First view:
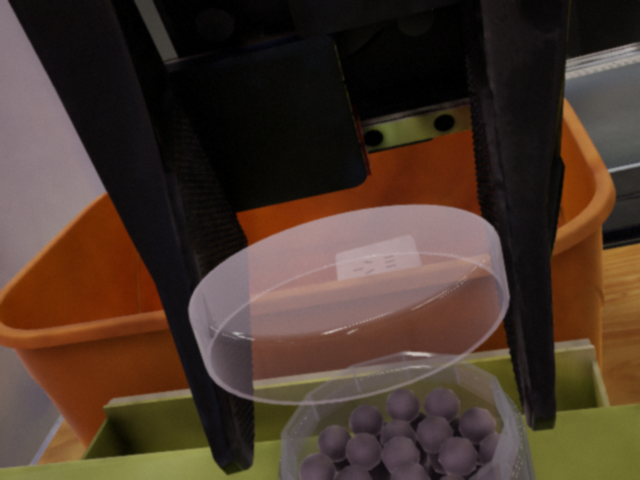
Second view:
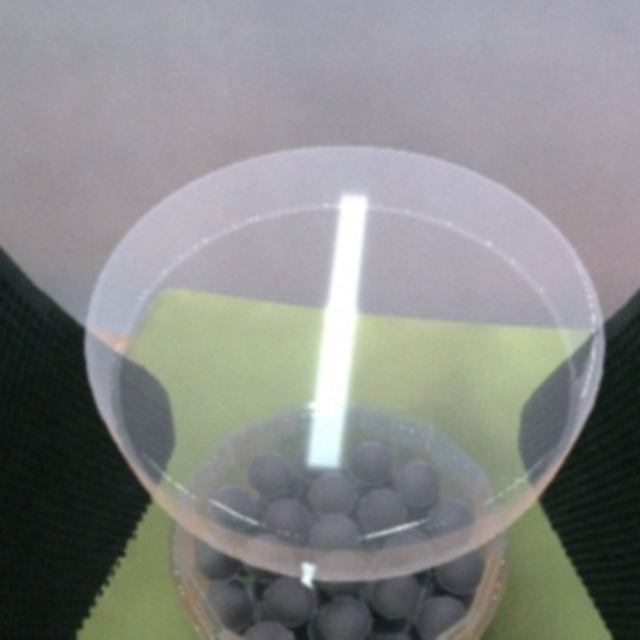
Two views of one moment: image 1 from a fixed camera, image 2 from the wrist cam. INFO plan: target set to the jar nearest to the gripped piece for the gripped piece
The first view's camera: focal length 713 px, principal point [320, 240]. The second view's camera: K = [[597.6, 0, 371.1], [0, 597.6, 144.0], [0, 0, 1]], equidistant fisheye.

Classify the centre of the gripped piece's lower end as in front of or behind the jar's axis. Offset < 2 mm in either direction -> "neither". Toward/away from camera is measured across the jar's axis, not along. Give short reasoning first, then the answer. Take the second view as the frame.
The second view: lower end at [344, 351], jar at [339, 523]
The first view: lower end at [353, 315], jar at [391, 424]
Let g be the gap along the axis, d the offset away from the second view's camera, and s the offset to the right in the second view
s ≈ 0.1 mm
In the second view it looks 21.7 mm out along the axis: 0.45 g + 0.89 d = 21.7
In the first view it looks 21.6 mm out along the axis: 0.76 g - 0.64 d + 0.1 s = 21.6
Solving: g = 34.3 mm, d = 7.0 mm
Answer: Behind

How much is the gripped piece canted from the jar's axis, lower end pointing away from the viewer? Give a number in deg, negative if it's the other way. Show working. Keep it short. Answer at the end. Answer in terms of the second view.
If it were straight, the gripped piece would be seen about 43° from end-on
It's seen about 37° from end-on
Its back end leans 43 - 37 = 6° toward the viewer, so its lower end points away from the viewer
Answer: 6

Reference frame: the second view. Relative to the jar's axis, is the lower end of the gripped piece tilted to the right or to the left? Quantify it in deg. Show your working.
Lower end at [344, 351]
10 mm back along its center line: [344, 298]
If it were straight, that would be at [346, 292]
The difference has a component of 2.1 px to the left
At about 8.75 px/mm, that's 2.1 / 8.75 = 0.2 mm
Its back end leans asin(0.2 / 10) = 1° that way, so its lower end points to the right
Answer: 1° right
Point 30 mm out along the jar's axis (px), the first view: [358, 313]
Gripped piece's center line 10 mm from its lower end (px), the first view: [341, 269]
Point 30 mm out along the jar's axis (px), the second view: [342, 414]
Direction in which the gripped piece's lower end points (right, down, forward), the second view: [-0.03, 0.84, 0.54]
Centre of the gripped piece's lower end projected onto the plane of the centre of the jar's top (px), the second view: [340, 487]
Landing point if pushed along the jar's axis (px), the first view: [392, 446]

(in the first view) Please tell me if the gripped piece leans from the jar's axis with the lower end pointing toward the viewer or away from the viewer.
Toward

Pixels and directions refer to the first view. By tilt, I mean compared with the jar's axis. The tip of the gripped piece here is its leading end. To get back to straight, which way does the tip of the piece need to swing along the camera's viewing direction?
Away from the camera
